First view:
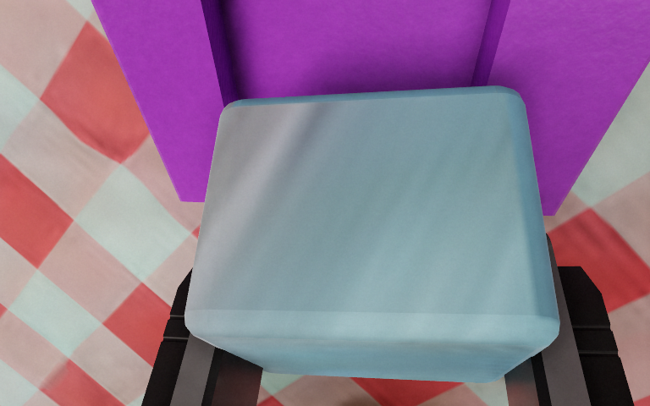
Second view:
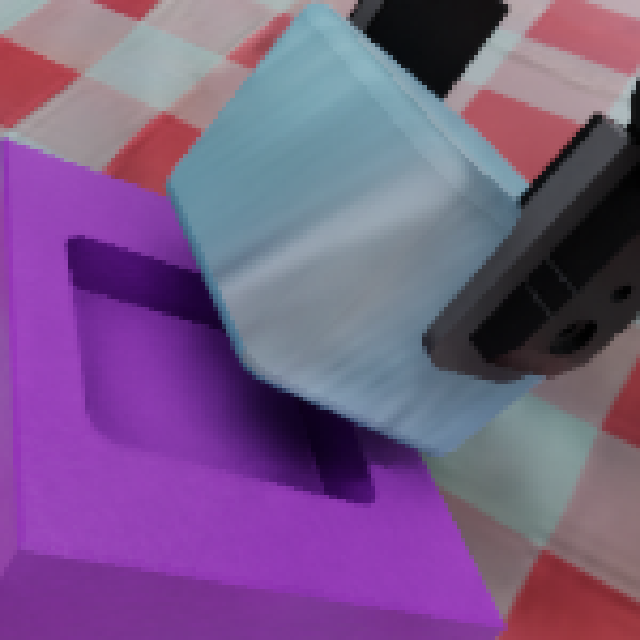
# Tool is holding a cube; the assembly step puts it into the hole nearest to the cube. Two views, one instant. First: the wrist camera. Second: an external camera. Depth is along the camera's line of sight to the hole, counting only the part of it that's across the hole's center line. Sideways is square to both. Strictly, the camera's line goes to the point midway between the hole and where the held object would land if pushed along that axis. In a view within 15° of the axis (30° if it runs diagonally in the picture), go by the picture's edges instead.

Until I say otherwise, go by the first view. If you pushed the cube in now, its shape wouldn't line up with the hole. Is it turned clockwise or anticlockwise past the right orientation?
It's turned anticlockwise past it.

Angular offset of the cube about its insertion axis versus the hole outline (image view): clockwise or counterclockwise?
counterclockwise

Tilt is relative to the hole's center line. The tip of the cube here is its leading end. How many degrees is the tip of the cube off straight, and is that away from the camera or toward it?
11°, toward the camera

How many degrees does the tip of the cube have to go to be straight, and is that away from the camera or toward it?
11°, away from the camera

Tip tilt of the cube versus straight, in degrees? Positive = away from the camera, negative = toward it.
-11°

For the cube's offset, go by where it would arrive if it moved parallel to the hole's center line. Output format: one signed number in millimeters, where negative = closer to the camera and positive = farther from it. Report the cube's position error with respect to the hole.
12.7

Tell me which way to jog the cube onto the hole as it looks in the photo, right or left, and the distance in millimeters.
Left, 5.2 millimeters

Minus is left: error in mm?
5.2 mm

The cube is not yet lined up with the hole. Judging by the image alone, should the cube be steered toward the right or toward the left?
Toward the left
